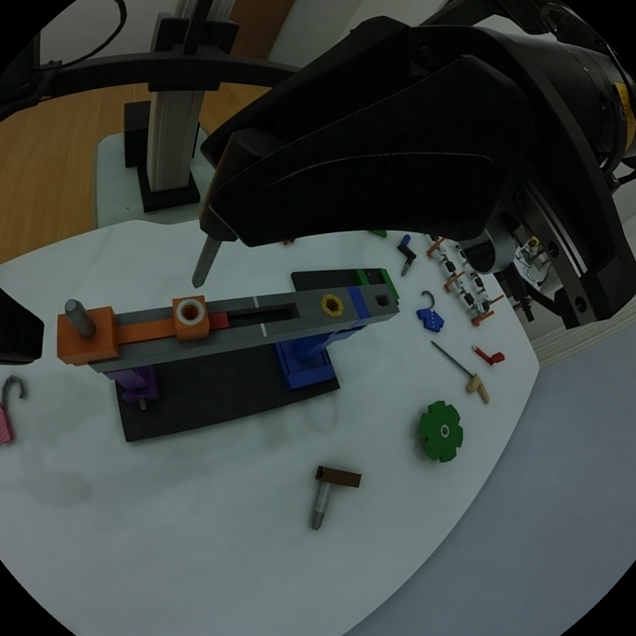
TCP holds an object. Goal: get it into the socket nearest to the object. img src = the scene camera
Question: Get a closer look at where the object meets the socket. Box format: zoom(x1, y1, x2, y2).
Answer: zoom(150, 240, 250, 340)
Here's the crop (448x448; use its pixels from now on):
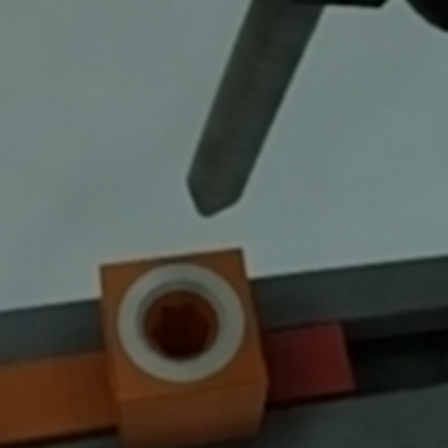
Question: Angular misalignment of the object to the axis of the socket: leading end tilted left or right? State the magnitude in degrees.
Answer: 9° left
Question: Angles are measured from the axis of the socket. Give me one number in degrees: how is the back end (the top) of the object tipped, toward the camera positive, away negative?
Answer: -2°
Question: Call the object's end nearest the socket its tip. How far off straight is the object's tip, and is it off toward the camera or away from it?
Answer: 2°, toward the camera
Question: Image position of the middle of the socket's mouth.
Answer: (181, 321)
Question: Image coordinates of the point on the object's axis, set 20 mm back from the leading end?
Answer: (251, 90)
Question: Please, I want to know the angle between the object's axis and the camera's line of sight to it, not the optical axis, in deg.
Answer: 34
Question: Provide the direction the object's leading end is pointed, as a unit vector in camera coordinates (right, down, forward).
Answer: [-0.54, 0.43, 0.72]
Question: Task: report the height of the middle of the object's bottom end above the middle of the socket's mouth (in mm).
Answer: 25
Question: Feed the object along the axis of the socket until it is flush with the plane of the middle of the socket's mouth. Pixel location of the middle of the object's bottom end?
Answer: (196, 319)
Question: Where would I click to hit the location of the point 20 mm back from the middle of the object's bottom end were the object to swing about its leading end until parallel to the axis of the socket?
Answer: (217, 90)
